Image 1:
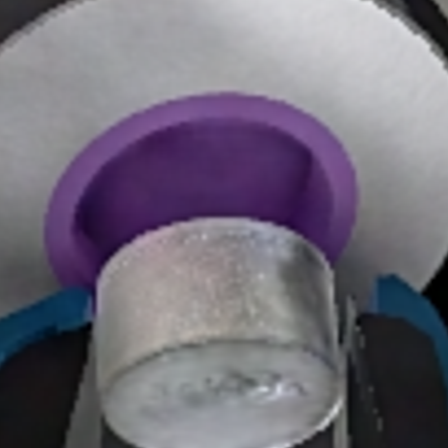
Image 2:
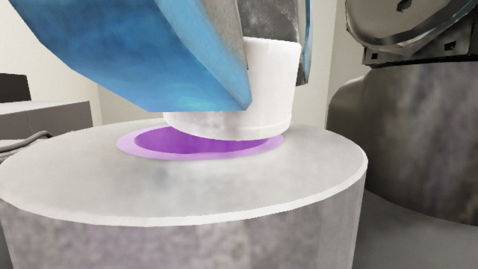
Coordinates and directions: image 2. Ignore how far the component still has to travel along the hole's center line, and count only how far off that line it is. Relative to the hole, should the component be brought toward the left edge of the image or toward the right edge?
It should be brought toward the left edge.
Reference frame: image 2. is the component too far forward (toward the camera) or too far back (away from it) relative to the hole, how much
too far forward, 5 mm
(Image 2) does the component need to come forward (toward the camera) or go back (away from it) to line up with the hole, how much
back, 5 mm
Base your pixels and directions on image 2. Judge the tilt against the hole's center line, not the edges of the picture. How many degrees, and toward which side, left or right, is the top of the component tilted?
3 degrees, right
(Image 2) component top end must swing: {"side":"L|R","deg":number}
{"side":"L","deg":3}
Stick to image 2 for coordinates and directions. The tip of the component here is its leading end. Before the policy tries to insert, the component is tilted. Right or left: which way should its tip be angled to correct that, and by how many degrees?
Right, 3 degrees
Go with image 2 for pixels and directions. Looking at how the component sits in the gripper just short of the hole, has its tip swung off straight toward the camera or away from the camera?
Its tip has swung 11° away from the camera.
